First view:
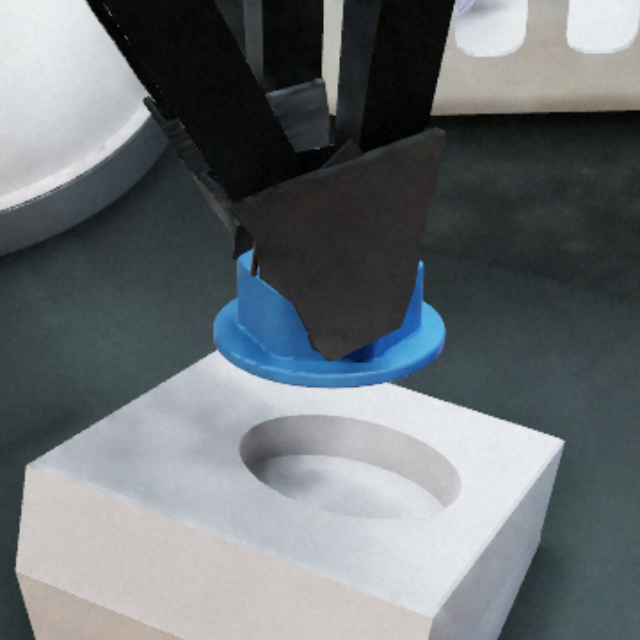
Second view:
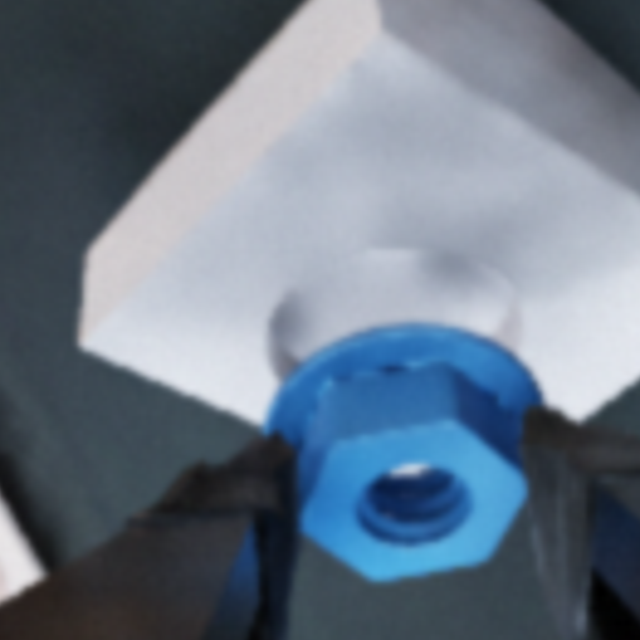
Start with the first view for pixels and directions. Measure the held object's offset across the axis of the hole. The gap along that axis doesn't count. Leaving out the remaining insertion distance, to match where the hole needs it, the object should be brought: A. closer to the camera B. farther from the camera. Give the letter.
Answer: B

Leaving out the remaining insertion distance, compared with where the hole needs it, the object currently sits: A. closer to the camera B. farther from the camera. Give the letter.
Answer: A

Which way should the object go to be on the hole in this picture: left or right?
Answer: right

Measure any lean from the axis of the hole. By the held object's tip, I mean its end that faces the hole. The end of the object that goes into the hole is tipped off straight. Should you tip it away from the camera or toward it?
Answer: toward

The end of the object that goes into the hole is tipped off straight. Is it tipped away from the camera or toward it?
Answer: away

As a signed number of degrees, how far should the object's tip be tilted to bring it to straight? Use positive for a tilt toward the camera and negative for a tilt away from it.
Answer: +5°

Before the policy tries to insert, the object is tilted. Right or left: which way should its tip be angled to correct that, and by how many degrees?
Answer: Left, 9 degrees

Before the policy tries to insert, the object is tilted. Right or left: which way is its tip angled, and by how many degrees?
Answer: Right, 9 degrees

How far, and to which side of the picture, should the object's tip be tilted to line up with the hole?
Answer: 9° to the left
